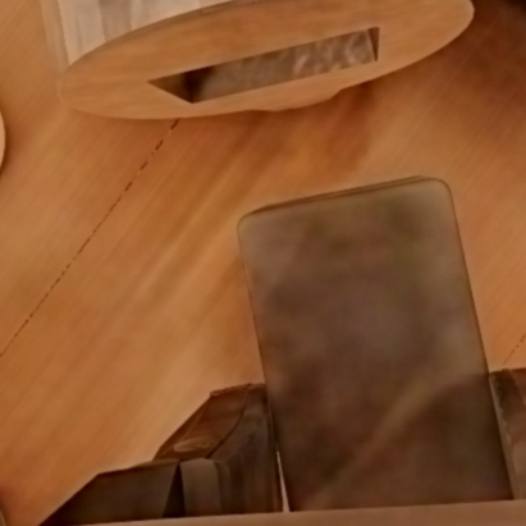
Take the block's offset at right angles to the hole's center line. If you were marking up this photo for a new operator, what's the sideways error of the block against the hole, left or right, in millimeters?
Right, 10.7 mm
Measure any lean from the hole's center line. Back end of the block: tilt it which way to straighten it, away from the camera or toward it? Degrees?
Toward the camera, 3°
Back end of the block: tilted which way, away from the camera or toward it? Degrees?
Away from the camera, 3°
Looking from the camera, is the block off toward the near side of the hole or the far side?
Far side
